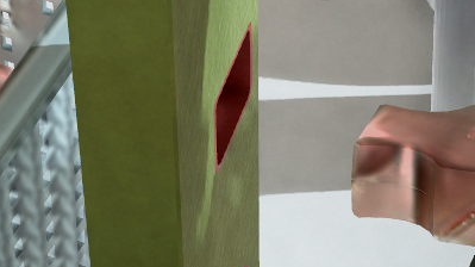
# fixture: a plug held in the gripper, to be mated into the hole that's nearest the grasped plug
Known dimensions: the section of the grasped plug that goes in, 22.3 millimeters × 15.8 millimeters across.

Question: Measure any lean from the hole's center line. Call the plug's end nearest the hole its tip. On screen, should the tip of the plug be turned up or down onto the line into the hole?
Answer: up
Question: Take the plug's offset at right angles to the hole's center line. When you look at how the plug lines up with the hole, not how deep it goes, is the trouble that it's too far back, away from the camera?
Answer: No
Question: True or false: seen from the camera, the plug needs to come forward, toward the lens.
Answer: False
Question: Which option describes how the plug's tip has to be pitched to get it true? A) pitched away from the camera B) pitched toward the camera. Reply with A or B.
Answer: B
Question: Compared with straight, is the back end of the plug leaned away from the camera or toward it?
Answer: Toward the camera
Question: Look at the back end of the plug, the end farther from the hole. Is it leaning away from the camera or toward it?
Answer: Toward it
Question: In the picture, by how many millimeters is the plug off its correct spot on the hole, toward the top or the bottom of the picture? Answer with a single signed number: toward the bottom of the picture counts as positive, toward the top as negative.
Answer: +6.8 mm
